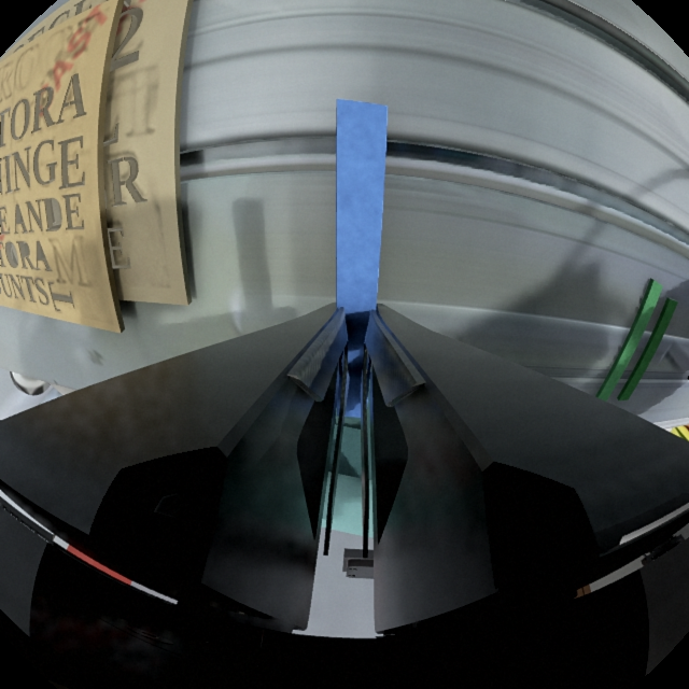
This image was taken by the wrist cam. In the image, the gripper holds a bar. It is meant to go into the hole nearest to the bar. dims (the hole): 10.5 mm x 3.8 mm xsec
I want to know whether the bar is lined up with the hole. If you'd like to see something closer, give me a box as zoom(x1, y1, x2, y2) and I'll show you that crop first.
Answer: zoom(260, 300, 410, 450)
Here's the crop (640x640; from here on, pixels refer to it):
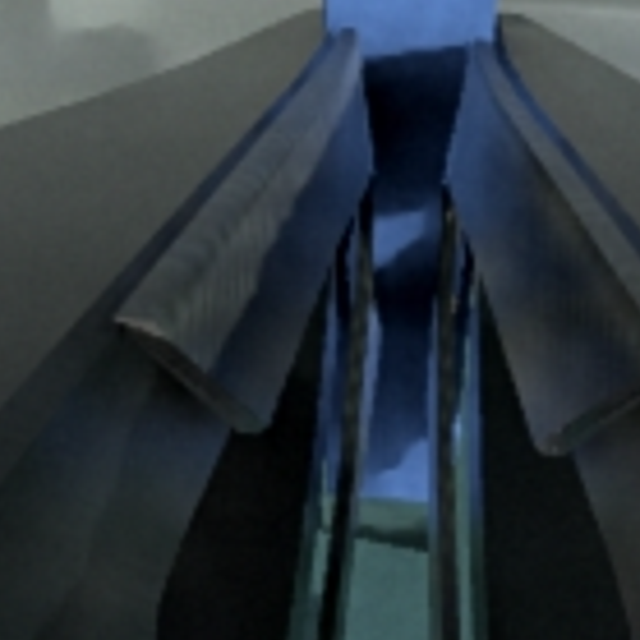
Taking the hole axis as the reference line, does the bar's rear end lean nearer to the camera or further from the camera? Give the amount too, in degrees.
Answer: 1° nearer
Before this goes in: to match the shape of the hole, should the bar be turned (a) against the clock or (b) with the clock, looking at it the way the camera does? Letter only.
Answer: b
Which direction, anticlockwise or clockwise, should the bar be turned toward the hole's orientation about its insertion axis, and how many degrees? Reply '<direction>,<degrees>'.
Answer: clockwise,11
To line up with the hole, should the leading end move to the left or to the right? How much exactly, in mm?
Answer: 0 mm
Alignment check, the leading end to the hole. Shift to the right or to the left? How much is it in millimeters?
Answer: 0 mm
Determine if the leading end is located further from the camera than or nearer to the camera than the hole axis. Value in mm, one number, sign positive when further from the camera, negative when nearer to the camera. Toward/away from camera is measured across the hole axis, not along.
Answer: -2
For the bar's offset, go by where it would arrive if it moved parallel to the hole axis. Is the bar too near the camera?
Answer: Yes
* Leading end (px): (389, 485)
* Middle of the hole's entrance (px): (381, 525)
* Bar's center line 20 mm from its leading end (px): (400, 281)
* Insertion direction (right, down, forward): [-0.03, 0.83, 0.56]
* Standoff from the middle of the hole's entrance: 7 mm
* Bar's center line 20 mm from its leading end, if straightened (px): (404, 278)
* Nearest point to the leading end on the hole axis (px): (385, 464)
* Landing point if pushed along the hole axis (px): (385, 546)
